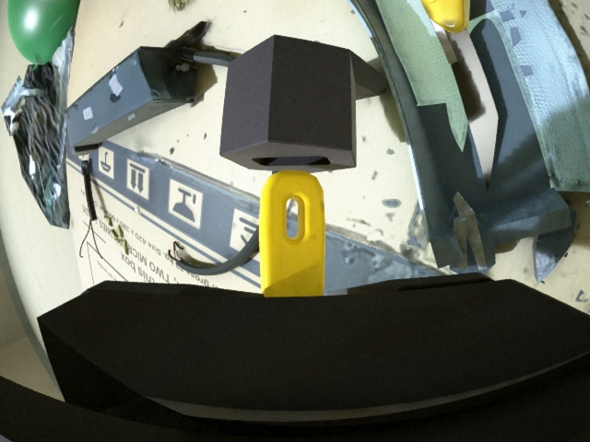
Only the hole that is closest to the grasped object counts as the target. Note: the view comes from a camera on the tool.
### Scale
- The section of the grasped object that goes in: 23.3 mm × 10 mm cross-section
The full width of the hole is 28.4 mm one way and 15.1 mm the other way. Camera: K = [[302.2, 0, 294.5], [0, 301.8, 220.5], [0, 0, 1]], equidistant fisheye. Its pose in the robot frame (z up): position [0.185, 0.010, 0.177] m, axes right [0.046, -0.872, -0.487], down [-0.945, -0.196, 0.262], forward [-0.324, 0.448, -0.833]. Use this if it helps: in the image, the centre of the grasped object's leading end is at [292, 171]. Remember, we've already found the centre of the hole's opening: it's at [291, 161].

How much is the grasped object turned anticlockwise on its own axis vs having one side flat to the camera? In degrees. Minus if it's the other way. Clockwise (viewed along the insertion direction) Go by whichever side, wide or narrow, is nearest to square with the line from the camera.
-16
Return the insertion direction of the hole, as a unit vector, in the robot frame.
[0.94, 0.18, -0.29]
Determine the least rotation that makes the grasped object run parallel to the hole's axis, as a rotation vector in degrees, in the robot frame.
[-1, 1, -1]
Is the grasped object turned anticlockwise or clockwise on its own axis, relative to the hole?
clockwise
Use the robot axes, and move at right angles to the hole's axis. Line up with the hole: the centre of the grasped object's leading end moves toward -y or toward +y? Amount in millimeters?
0 mm
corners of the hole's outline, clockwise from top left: [248, 158], [326, 155], [332, 164], [263, 166]
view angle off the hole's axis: 78°
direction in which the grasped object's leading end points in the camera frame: [0.00, -1.00, 0.01]
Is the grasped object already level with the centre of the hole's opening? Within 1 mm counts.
no
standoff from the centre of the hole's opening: 4 mm
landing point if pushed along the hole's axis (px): [292, 161]
